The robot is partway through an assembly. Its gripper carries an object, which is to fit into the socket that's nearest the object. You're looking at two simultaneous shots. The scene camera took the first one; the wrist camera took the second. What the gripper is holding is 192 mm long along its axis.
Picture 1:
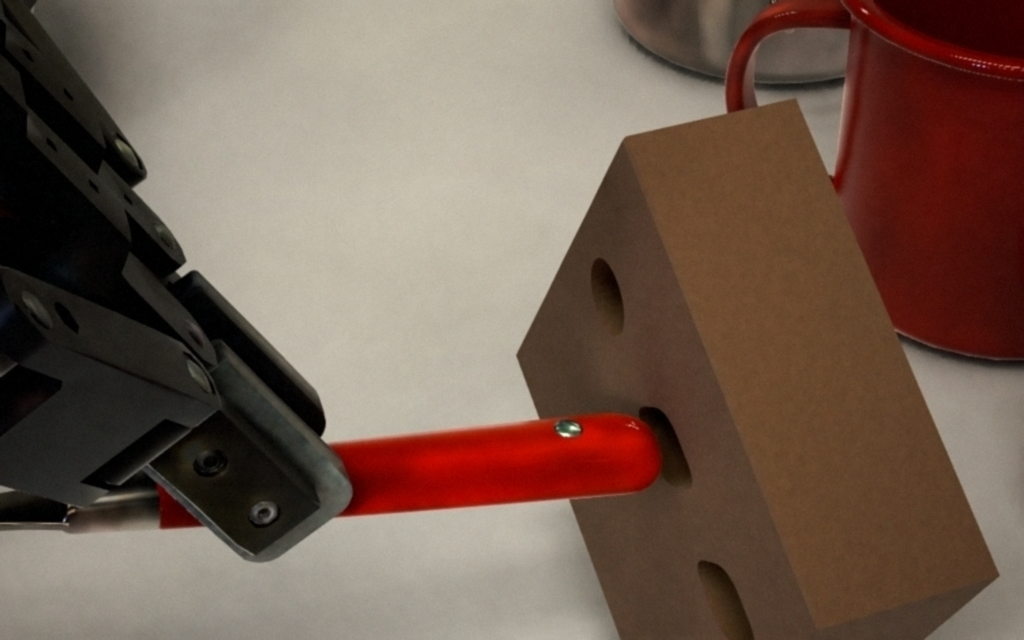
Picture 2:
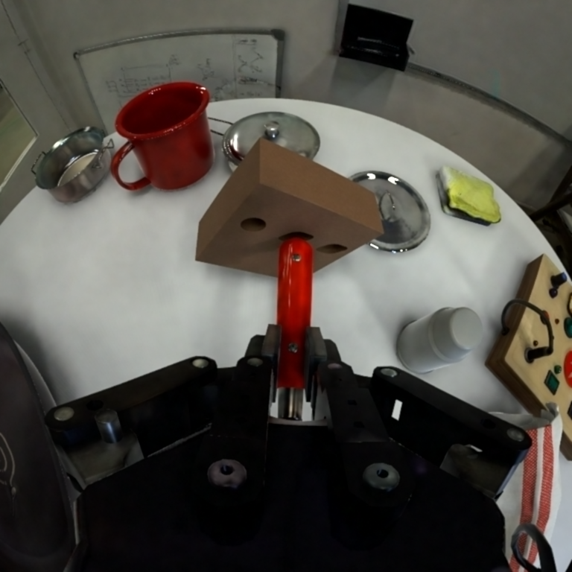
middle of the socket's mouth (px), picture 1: (665, 447)
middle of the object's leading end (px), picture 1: (658, 448)
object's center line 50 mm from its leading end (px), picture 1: (373, 480)
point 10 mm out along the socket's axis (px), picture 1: (611, 461)
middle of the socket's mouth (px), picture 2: (296, 237)
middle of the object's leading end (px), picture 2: (296, 239)
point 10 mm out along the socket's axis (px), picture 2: (297, 252)
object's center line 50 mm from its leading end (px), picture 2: (293, 318)
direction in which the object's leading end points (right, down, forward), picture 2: [0.05, -0.89, 0.45]
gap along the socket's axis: 1 mm
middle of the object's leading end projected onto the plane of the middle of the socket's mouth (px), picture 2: (296, 237)
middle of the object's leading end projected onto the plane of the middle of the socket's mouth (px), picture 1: (665, 446)
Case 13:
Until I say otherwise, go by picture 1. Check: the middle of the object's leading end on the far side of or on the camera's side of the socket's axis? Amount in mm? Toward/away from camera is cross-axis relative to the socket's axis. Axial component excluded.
0 mm
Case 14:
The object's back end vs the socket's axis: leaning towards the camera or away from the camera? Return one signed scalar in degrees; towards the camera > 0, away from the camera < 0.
0
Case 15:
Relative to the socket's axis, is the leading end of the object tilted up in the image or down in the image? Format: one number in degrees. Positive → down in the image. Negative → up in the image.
8
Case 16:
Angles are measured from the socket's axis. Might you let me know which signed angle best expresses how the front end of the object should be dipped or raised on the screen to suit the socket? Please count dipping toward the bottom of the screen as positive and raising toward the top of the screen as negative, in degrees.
-8°
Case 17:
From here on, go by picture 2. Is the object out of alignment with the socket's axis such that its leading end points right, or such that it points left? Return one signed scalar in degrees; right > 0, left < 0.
5
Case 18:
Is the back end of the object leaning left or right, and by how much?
Left, 5°
